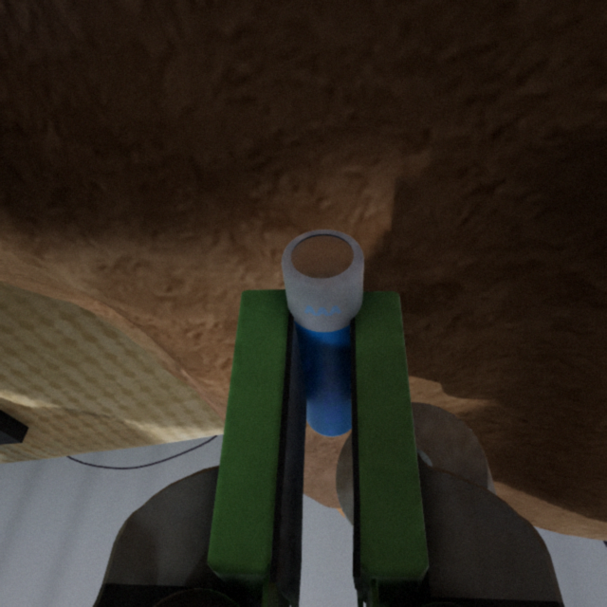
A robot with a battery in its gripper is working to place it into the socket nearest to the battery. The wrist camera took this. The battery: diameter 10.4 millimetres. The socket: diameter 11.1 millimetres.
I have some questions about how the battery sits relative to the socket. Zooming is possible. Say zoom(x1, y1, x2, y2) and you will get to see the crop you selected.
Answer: zoom(150, 220, 520, 590)
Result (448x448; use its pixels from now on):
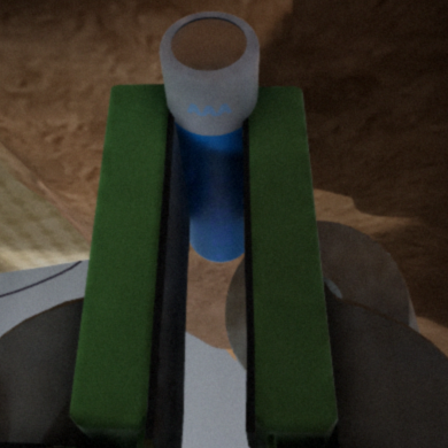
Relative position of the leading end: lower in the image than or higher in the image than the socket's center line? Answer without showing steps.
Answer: higher
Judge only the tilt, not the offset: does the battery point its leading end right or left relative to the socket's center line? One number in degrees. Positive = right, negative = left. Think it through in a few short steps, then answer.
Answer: Leading end at [220, 236]
30 mm back along its center line: [213, 126]
If it were straight, that would be at [140, 132]
The difference has a component of 70.7 px right
At about 7.66 px/mm, that's 70.7 / 7.66 = 9.2 mm
Its back end leans asin(9.2 / 30) = 18° that way, so its leading end points left
Final answer: -18
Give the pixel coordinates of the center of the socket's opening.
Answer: [312, 304]
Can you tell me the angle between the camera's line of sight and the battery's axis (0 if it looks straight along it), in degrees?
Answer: 26
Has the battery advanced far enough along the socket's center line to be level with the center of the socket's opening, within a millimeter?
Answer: no
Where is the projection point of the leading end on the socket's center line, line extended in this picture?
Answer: [279, 252]
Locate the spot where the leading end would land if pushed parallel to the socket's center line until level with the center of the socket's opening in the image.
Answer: [260, 287]
